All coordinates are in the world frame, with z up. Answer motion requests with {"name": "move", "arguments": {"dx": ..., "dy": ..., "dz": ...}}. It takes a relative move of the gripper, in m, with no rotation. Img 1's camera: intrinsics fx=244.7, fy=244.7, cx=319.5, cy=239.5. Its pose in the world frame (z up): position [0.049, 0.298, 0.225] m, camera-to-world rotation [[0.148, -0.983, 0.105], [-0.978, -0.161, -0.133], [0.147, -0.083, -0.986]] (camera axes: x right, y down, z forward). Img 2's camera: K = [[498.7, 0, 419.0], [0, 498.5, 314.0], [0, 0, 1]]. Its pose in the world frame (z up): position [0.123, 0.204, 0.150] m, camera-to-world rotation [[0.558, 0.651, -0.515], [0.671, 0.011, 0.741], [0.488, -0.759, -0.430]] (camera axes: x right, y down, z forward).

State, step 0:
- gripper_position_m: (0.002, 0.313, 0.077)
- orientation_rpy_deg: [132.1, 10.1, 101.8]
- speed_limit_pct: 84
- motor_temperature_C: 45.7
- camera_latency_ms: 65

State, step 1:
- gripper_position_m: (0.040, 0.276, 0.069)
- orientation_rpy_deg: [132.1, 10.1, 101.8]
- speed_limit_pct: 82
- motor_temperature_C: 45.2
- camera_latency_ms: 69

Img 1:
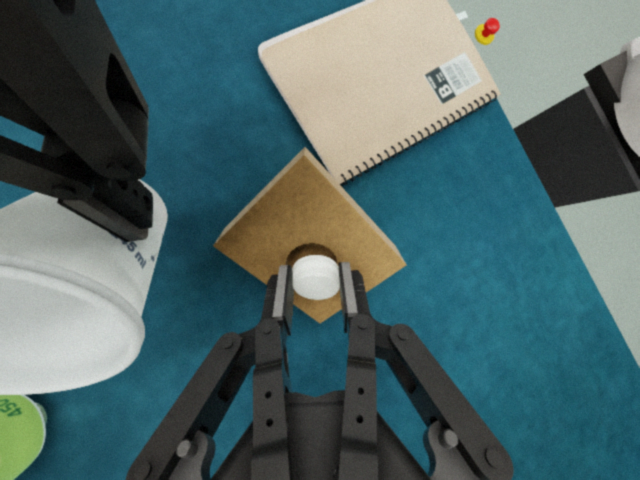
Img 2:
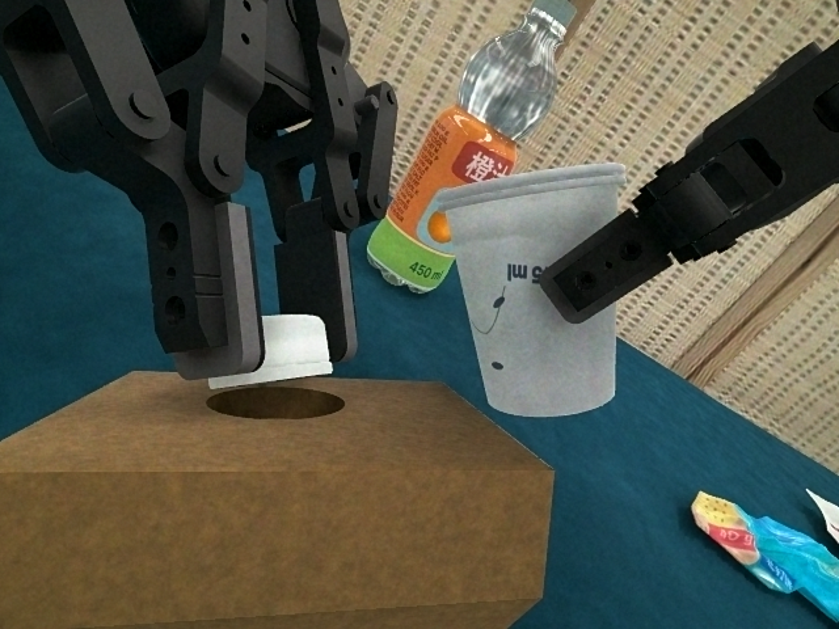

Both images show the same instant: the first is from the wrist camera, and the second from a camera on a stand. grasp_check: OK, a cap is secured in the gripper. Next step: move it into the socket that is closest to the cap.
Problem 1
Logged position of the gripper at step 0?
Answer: (0.002, 0.313, 0.077)
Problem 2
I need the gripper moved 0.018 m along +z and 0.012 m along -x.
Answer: {"name": "move", "arguments": {"dx": -0.012, "dy": 0.000, "dz": 0.018}}
